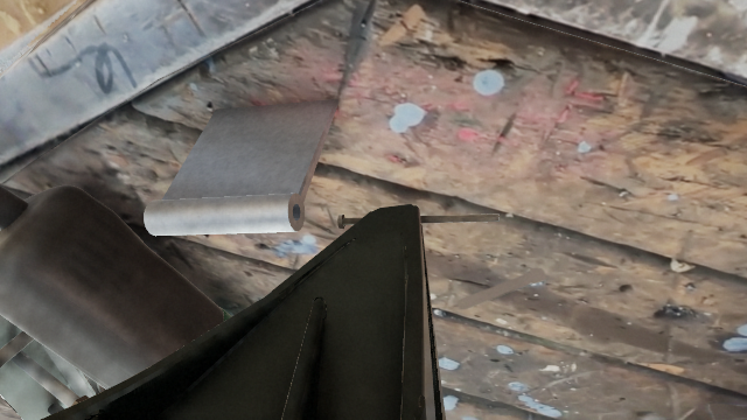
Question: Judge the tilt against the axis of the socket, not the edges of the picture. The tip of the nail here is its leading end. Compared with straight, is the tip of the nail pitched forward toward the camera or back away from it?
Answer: The tip is pitched forward toward the camera.
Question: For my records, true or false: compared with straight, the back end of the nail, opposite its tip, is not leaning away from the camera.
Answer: False
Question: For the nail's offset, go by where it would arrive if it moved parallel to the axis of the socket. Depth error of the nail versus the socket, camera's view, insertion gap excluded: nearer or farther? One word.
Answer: nearer
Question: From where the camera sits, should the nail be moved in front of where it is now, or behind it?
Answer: behind
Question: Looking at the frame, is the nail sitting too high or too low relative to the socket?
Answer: Too low
